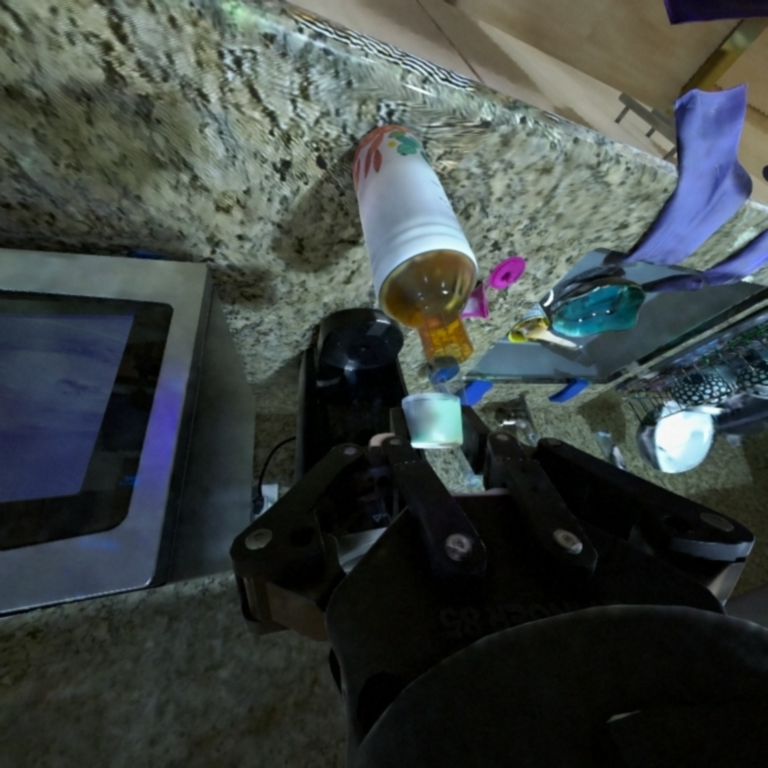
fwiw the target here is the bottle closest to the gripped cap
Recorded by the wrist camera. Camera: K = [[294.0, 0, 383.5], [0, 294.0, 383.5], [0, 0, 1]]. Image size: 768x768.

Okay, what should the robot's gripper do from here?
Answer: Swing the gripped cap's rear end 13° to the right and 6° nearer to the camera, pivoting on its leading end. Move the gripped cap 17.4 mm to the right and 6.0 mm nearer to the camera. Then slide it straight on.

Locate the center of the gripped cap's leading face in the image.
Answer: [430, 400]

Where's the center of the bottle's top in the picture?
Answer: [450, 355]

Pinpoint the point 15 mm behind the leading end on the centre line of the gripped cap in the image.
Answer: [431, 427]

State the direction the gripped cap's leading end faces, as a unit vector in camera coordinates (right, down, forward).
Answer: [0.02, -0.95, 0.32]

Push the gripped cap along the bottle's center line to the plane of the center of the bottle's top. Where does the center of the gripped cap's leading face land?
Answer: [422, 369]
